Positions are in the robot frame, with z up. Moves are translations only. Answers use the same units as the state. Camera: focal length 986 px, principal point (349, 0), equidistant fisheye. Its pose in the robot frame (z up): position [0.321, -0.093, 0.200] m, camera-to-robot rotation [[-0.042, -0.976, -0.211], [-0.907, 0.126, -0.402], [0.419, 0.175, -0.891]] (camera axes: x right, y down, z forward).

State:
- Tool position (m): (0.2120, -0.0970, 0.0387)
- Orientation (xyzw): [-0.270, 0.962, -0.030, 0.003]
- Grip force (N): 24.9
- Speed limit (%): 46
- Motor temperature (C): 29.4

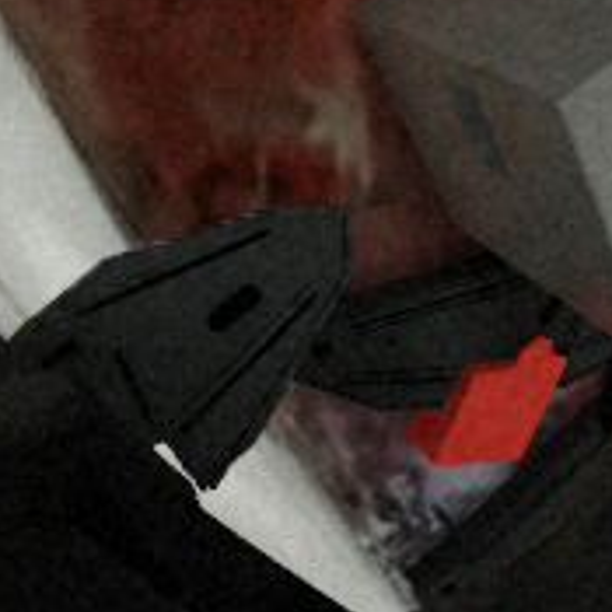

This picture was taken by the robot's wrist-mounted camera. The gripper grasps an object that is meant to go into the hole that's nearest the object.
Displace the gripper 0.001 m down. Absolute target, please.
(0.2120, -0.0970, 0.0377)

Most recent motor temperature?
29.4 C
